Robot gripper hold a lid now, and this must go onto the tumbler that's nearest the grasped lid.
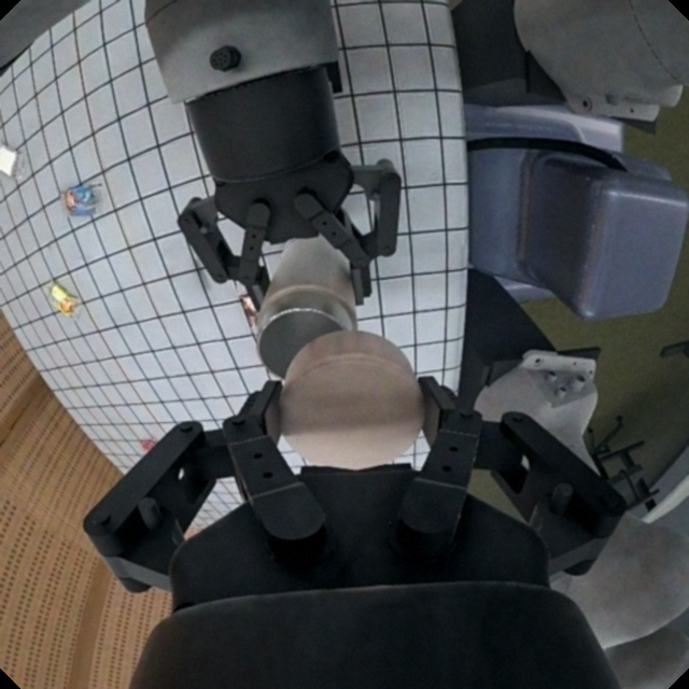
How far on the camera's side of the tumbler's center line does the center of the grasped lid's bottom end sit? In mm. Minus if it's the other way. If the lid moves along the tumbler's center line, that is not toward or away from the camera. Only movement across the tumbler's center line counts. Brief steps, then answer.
Leading end at (350, 390), tumbler at (304, 351)
Gap along the axis ≈ 33.1 mm
Pushed straight on, it lands at (347, 349)
Its miss has a component of 3.4 px closer to the camera
Scale that way ≈ 1.4 px/mm
Offset = 3.4 / 1.4 = 2.4 mm
Final answer: 2.4

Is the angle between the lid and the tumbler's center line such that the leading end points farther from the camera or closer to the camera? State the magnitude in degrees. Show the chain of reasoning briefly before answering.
Leading end at (350, 390)
20 mm back along its center line: (351, 414)
If it were straight, that would be at (352, 421)
The difference has a component of 5.9 px closer to the camera
At about 1.48 px/mm, that's 5.9 / 1.48 = 4.0 mm
Its rear end leans asin(4.0 / 20) = 12° that way, so its leading end points farther from the camera
Final answer: Farther, 12 degrees

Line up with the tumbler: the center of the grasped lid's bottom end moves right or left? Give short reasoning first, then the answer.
Leading end at (350, 390), tumbler at (304, 351)
Gap along the axis ≈ 33.1 mm
Pushed straight on, it lands at (347, 349)
Its miss has a component of 43.4 px right
Scale that way ≈ 1.76 px/mm
Offset = 43.4 / 1.76 = 24.7 mm
Final answer: Left

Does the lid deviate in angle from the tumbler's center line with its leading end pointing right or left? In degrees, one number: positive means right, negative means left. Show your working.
Leading end at (350, 390)
20 mm back along its center line: (351, 414)
If it were straight, that would be at (352, 421)
The difference has a component of 1.1 px left
At about 2.27 px/mm, that's 1.1 / 2.27 = 0.5 mm
Its rear end leans asin(0.5 / 20) = 1° that way, so its leading end points right
Final answer: 1
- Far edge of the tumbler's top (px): (305, 387)
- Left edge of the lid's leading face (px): (285, 387)
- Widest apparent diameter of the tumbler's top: 98 px
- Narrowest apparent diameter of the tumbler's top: 78 px
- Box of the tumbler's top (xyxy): [255, 308, 354, 386]
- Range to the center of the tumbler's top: 18.6 cm
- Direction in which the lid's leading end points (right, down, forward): [-0.01, -0.42, 0.91]
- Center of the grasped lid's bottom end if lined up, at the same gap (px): (300, 392)
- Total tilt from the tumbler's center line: 11 degrees
